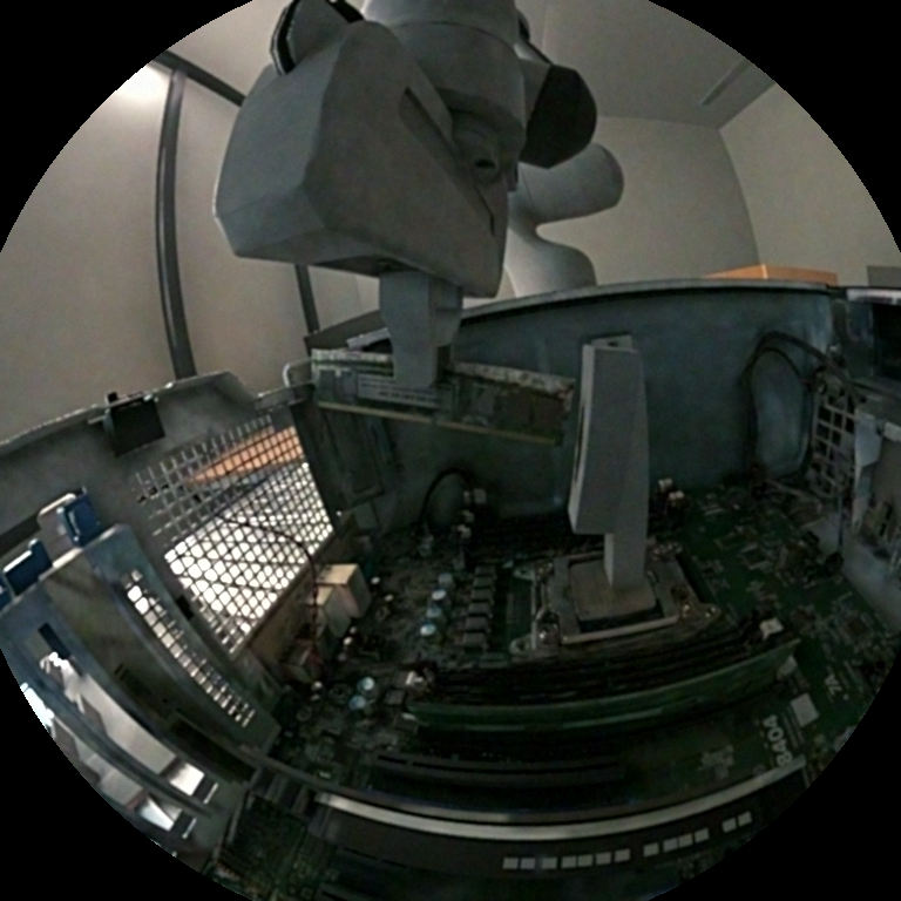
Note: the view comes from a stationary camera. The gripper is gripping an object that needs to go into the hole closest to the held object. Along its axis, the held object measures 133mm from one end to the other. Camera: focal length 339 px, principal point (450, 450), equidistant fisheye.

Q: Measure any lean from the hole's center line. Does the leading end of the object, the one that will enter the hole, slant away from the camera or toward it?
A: toward
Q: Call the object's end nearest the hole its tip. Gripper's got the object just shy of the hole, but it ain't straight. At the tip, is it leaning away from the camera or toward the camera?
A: Toward
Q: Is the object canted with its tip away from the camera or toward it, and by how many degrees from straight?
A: Tip toward the camera, 4°
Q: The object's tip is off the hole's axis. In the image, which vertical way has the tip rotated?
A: Down
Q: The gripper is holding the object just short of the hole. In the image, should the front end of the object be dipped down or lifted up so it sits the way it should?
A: up
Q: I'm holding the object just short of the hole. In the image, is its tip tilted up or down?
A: Down
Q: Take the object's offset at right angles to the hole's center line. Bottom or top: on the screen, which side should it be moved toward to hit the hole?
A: bottom
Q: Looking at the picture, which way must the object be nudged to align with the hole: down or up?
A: Down
